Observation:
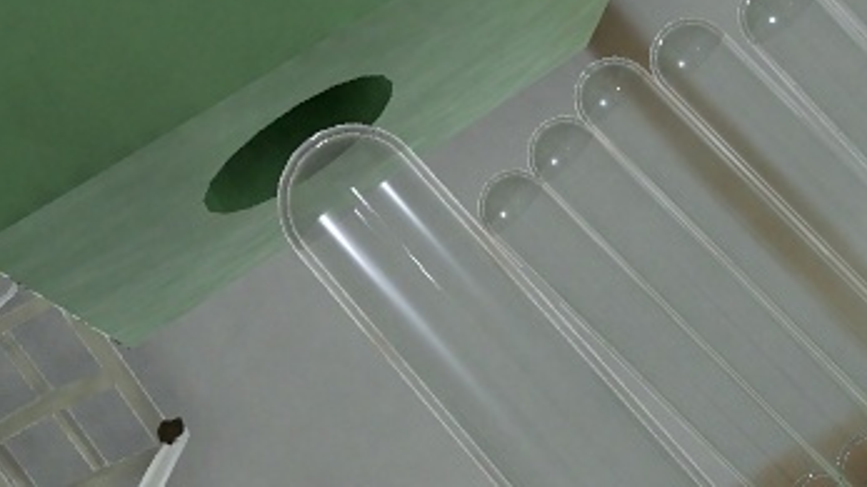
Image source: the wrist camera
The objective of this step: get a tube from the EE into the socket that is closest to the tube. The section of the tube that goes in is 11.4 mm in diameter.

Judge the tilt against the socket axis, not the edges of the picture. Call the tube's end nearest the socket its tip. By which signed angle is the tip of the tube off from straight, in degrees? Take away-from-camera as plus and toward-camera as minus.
-7°
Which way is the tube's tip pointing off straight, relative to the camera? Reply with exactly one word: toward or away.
toward
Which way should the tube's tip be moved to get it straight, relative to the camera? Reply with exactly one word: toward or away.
away
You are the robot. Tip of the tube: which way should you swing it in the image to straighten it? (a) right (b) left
a
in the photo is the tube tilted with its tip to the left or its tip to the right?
left
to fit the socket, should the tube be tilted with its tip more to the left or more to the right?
right
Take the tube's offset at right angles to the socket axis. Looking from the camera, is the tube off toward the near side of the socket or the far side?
Near side
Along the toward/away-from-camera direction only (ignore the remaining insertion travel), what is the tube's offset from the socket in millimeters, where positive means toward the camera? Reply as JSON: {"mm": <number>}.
{"mm": 2.5}
